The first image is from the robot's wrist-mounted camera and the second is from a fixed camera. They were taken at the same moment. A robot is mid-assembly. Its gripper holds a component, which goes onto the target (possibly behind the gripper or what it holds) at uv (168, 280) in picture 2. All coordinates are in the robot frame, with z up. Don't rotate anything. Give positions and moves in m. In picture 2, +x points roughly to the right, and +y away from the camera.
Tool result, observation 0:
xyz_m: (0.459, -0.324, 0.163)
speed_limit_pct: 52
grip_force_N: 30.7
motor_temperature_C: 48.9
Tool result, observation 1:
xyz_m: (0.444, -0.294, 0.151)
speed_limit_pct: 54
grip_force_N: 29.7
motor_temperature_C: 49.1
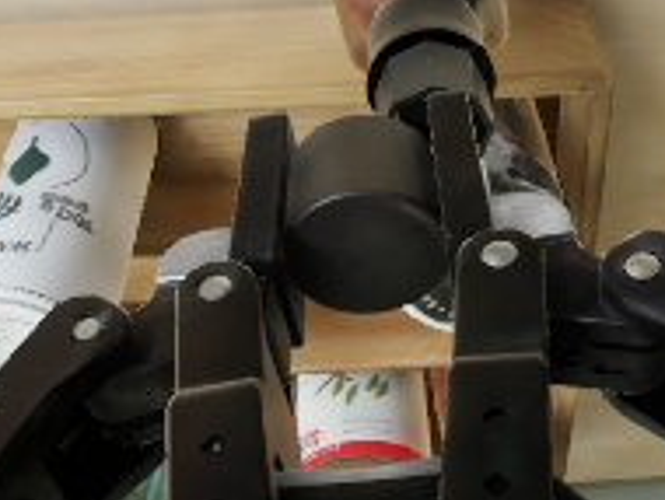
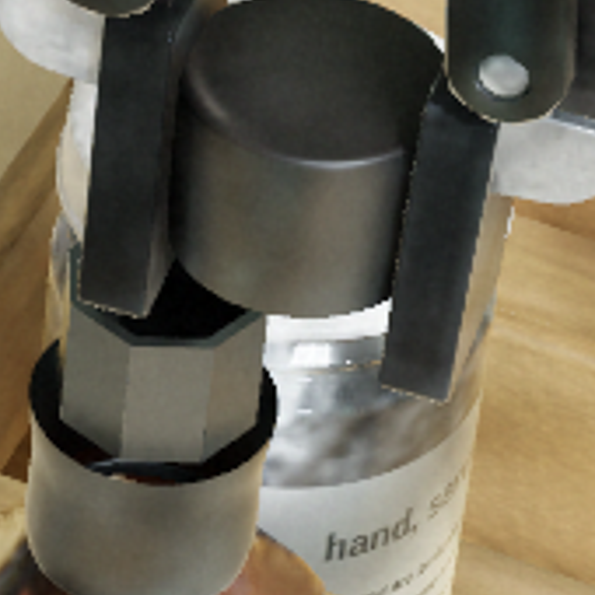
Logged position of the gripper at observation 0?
(0.459, -0.324, 0.163)
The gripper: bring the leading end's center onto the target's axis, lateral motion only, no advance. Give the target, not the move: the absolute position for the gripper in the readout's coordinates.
(0.433, -0.286, 0.151)
